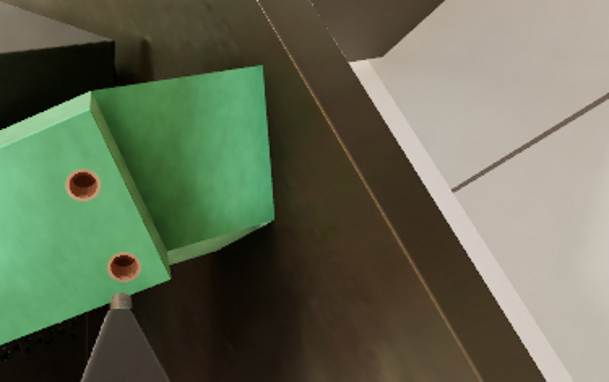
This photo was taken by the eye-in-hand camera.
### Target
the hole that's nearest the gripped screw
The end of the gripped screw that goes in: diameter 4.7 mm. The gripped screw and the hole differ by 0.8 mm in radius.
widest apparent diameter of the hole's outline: 27 px
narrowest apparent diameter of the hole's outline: 24 px

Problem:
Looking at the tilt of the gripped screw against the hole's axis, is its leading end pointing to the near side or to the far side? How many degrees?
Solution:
Can't tell exactly from this view: probably between 28° to the near side and 7° to the far side. I'd look again from closer, or from another side.
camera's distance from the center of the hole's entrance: 17.3 cm

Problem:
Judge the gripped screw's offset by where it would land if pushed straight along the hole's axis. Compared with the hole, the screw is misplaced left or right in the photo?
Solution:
Left

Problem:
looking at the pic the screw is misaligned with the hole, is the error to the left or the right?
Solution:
to the left
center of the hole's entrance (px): [124, 267]
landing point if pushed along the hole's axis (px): [120, 274]

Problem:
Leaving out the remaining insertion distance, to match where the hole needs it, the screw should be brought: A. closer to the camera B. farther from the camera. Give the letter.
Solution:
A

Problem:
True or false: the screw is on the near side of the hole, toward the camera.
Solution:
False
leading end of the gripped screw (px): [121, 298]
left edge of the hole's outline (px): [110, 267]
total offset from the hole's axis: 2.1 mm
